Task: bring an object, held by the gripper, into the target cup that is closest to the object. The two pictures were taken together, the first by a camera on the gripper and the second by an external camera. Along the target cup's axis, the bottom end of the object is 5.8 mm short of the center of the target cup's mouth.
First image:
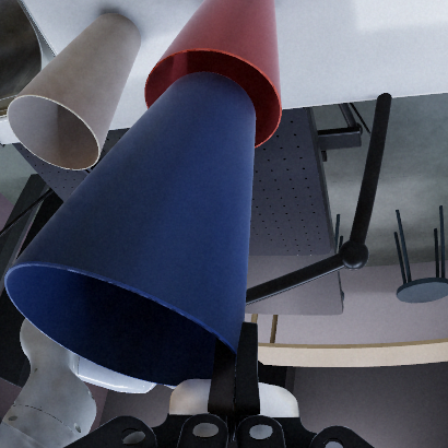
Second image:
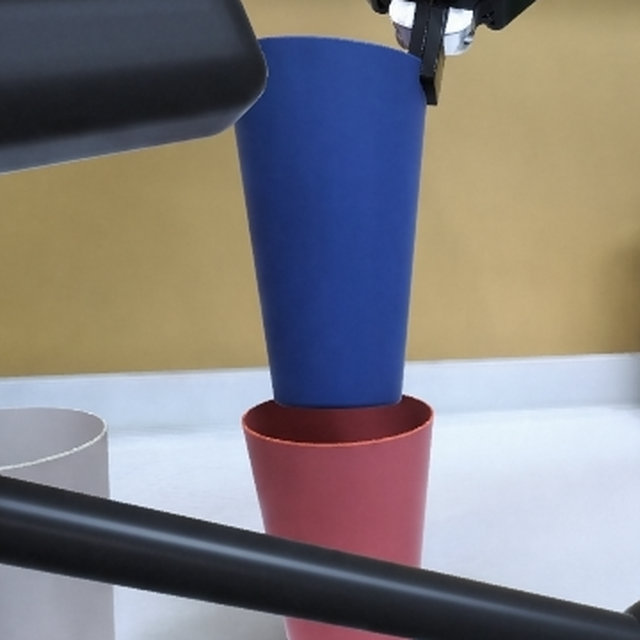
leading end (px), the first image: (209, 112)
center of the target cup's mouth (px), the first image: (211, 107)
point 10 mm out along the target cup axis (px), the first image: (208, 117)
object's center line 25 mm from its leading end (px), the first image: (199, 135)
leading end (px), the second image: (339, 403)
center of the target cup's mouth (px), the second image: (339, 415)
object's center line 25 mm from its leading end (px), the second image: (337, 351)
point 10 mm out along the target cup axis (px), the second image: (338, 395)
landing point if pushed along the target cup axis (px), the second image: (339, 414)
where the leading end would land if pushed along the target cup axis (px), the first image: (211, 106)
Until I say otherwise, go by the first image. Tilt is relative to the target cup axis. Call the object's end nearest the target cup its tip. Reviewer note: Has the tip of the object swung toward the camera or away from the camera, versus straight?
The tip has swung 11° away from the camera.
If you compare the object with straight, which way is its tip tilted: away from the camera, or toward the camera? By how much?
Away from the camera, 11 degrees
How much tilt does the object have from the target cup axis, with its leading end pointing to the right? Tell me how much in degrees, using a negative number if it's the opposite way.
4
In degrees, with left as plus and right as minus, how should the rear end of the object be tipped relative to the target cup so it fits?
-4°
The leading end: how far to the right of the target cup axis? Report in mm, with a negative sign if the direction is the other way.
0
